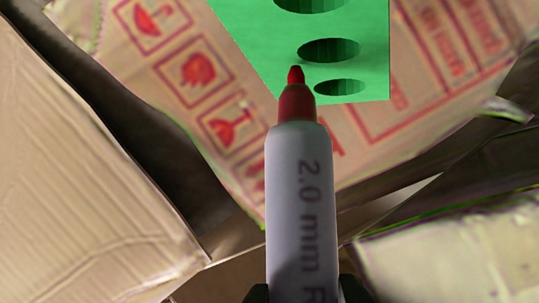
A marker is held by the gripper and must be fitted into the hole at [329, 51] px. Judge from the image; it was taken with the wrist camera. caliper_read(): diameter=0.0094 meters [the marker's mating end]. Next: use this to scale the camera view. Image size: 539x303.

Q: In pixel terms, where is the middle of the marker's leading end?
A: [295, 65]
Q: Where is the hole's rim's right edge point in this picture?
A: [361, 49]
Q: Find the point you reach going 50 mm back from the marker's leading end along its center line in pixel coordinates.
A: [302, 272]
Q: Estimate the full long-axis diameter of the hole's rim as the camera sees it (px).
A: 65 px
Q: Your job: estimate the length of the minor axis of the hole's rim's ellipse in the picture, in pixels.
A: 25 px
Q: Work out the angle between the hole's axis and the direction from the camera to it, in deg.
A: 67°
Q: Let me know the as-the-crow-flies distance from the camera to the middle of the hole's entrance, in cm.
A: 12.7 cm
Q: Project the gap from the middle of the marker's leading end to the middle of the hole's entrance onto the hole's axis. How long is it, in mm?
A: 0.9 mm
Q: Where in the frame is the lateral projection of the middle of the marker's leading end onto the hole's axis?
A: [329, 54]
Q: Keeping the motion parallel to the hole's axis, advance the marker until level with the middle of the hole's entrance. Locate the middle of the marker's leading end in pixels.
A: [295, 61]
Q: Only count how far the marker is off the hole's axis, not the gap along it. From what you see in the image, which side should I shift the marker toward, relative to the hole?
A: The right
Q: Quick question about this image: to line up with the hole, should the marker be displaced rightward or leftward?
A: It should be displaced rightward.
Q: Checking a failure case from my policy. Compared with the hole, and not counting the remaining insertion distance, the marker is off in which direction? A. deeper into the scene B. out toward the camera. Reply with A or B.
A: A
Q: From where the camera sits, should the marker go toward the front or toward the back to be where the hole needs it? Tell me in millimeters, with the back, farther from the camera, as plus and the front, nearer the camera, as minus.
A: -5.7 mm
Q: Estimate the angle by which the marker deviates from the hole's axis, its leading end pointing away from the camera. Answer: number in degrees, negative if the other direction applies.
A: 4
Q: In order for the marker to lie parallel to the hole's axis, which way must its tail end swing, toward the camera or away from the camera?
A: Away
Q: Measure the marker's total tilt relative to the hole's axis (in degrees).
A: 4°
